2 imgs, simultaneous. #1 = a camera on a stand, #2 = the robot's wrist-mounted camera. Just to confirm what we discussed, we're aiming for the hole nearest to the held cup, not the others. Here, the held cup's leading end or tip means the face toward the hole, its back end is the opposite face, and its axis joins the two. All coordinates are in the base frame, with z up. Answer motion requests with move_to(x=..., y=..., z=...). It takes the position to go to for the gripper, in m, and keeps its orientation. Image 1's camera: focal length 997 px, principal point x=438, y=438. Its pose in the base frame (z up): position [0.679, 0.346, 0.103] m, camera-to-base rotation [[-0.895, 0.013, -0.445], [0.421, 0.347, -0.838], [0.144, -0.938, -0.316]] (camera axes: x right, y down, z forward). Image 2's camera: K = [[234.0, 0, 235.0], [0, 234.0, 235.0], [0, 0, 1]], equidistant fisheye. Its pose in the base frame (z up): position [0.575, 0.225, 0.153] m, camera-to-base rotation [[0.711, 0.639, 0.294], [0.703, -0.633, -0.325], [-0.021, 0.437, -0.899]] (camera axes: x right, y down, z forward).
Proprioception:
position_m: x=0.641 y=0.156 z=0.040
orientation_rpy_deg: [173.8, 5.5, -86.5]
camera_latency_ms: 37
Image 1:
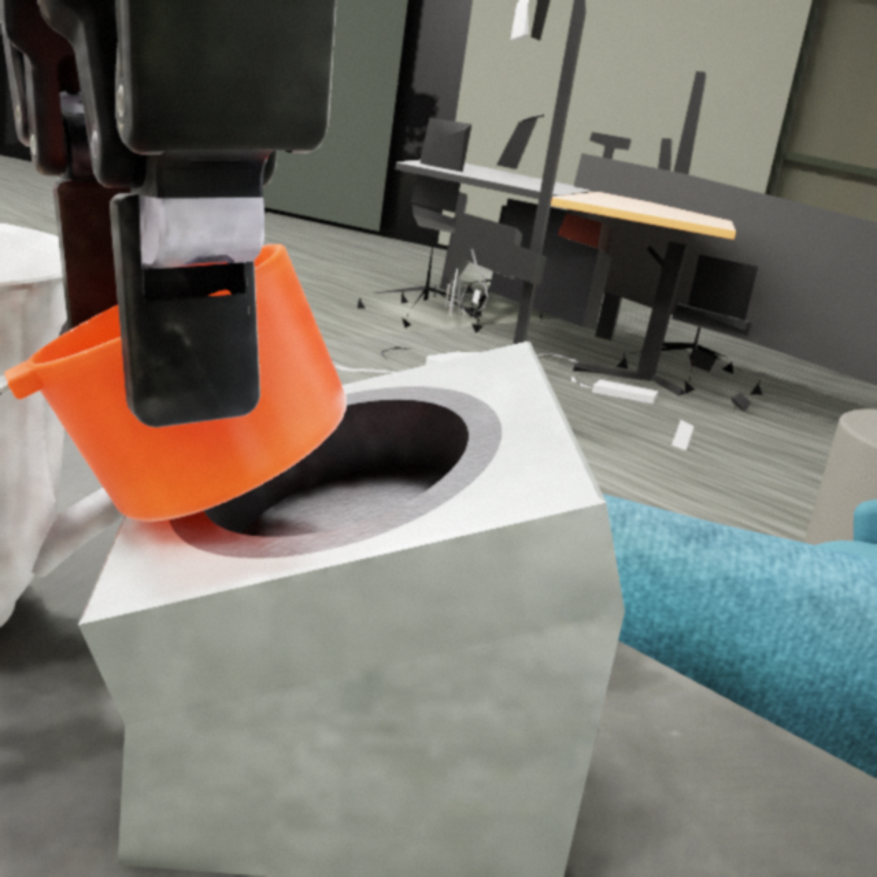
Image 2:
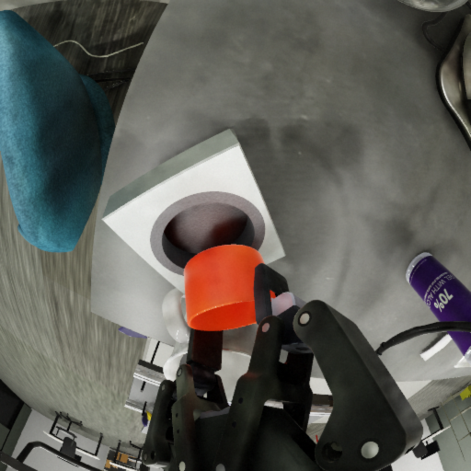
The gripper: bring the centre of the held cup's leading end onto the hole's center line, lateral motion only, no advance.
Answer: move_to(x=0.625, y=0.163, z=0.047)
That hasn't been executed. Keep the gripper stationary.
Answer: move_to(x=0.641, y=0.156, z=0.040)
